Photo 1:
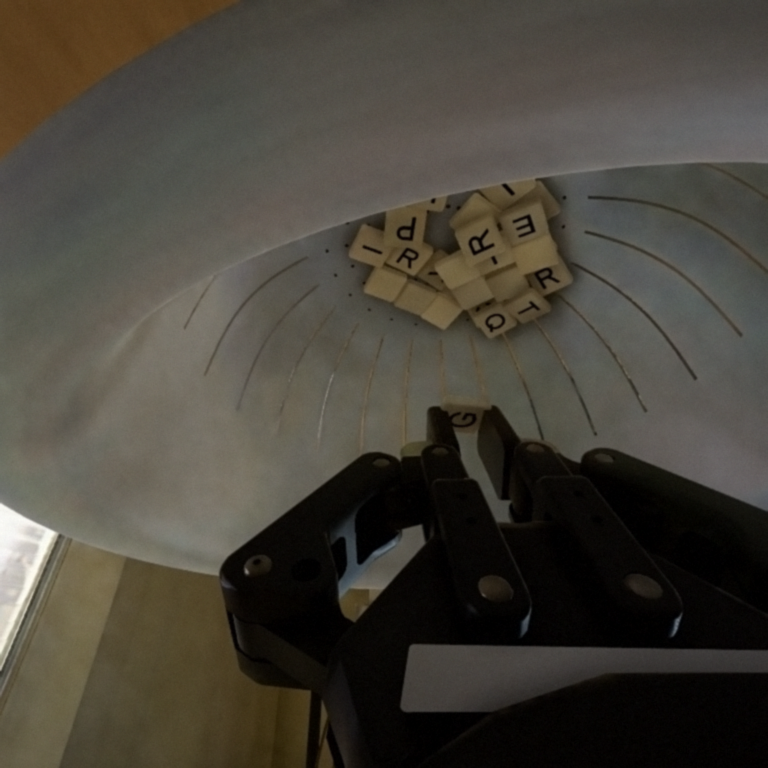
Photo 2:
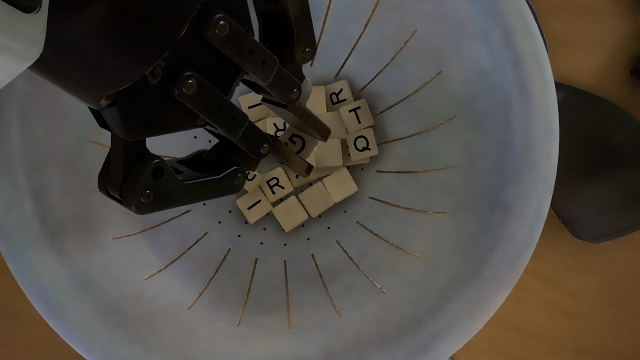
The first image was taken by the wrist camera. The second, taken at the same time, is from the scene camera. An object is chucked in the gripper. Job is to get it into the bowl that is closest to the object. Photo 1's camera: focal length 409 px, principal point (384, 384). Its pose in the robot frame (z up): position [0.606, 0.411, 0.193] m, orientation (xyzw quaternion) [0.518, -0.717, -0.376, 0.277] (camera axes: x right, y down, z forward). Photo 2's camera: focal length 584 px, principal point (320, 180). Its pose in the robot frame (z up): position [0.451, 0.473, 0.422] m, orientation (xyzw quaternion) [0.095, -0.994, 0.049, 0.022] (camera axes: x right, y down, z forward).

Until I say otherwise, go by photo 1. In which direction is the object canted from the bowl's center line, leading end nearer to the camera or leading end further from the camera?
further

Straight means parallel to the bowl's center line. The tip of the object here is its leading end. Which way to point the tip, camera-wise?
Toward the camera.

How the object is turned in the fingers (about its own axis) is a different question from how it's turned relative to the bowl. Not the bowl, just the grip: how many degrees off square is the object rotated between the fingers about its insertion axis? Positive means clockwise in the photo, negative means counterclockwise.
12°

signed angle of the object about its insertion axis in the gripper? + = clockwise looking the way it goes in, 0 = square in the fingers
+12°

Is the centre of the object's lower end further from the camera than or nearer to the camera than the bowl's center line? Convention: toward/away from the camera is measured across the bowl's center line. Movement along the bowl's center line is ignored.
further

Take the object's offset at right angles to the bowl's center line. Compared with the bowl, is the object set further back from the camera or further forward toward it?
Further back

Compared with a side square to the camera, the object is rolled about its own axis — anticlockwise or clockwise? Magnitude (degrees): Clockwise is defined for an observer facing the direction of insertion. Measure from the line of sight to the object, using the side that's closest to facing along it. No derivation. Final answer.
25 deg clockwise

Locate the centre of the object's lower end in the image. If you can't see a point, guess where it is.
(460, 410)

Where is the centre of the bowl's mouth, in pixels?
(459, 368)

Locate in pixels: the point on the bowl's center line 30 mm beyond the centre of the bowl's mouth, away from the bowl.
(469, 433)

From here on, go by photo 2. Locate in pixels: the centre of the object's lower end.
(296, 146)

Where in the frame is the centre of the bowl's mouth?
(277, 140)

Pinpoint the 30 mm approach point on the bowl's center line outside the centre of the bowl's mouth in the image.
(275, 131)

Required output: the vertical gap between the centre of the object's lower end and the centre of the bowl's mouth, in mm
13.2

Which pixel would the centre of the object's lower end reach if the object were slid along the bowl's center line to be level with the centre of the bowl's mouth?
(295, 150)

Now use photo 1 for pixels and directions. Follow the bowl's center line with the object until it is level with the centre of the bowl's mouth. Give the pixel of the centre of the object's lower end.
(457, 384)
